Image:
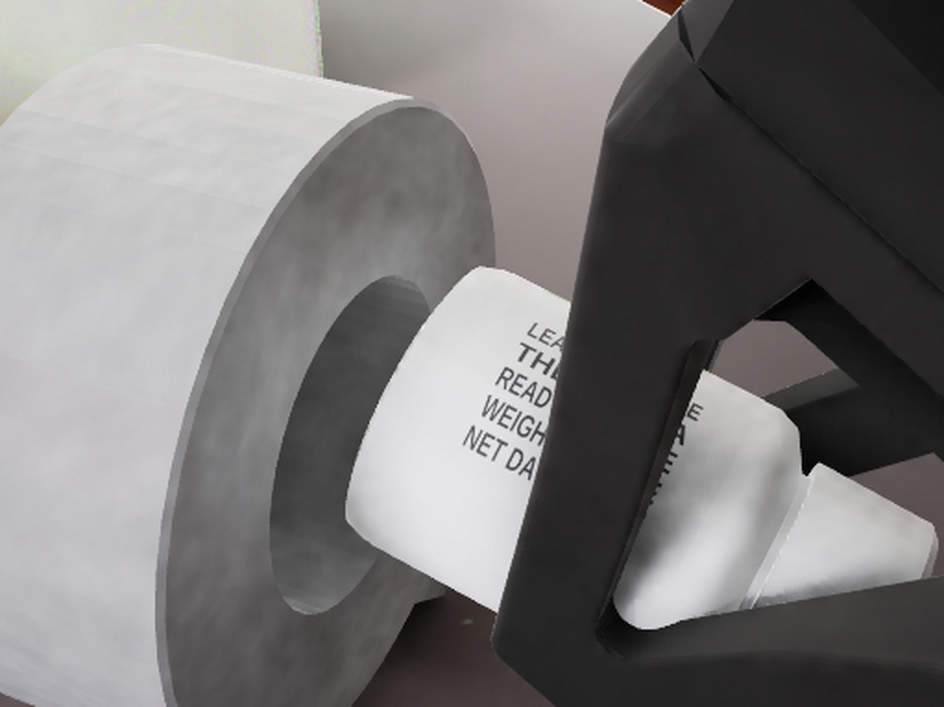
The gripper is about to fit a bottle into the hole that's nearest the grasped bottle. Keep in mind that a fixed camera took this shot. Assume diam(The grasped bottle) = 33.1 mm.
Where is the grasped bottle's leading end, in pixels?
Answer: (413, 393)

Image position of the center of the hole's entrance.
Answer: (359, 446)

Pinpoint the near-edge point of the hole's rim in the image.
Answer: (285, 428)

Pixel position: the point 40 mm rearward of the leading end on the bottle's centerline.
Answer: (742, 566)

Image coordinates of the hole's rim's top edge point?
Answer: (408, 278)

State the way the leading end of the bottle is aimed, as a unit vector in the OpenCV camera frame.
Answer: [-0.88, -0.46, 0.15]

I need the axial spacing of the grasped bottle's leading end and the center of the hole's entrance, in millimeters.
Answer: 5.1 mm

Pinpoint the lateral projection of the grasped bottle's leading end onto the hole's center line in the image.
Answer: (400, 458)

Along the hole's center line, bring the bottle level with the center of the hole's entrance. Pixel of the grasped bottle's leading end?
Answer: (371, 381)

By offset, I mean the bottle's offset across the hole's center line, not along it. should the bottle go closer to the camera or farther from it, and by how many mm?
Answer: farther from the camera, 1.8 mm

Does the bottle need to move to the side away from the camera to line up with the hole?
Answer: Yes

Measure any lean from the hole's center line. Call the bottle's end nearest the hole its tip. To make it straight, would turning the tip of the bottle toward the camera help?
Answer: No

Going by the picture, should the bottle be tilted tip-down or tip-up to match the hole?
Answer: tip-down

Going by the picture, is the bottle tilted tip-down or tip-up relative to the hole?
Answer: tip-up

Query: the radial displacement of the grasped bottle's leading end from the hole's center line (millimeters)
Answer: 7.4 mm
